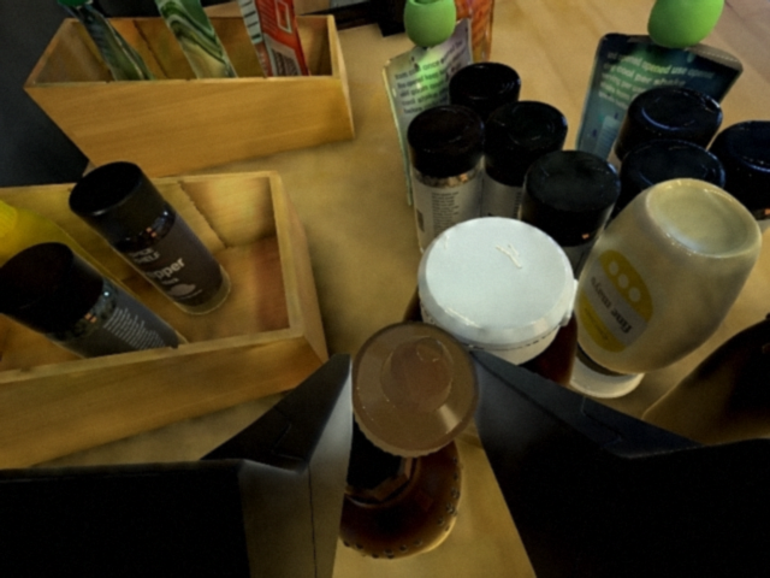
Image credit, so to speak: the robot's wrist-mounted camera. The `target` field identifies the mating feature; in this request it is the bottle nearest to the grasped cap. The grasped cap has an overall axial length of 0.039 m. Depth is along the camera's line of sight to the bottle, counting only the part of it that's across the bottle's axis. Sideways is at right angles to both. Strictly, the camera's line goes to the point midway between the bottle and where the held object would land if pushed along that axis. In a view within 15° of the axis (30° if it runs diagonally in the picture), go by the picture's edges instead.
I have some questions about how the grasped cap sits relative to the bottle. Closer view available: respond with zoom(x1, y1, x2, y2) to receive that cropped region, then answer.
zoom(250, 260, 560, 570)
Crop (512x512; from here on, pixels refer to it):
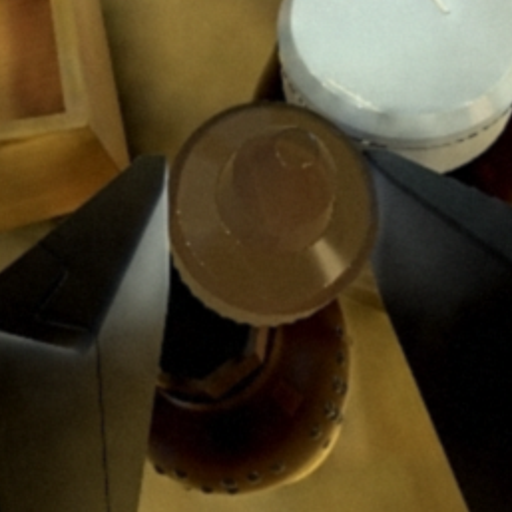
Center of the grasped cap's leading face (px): x=261, y=224
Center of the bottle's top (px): x=190, y=306
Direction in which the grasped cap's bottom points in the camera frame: [-0.05, 0.44, 0.90]
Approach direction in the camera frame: [0.14, 0.53, 0.84]
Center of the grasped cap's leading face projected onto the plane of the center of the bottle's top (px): x=266, y=237
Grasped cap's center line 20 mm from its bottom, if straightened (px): x=248, y=177
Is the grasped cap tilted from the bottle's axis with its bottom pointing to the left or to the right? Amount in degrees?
7° left
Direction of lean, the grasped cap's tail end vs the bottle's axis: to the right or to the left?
Right
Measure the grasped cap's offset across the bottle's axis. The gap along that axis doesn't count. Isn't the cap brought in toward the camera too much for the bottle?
No
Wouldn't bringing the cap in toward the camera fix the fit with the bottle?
Yes
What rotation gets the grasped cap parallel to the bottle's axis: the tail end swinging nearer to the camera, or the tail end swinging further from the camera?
Further
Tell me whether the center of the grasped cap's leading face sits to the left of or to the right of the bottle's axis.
Right
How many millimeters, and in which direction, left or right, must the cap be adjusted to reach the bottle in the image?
16.2 mm, left
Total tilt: 12°
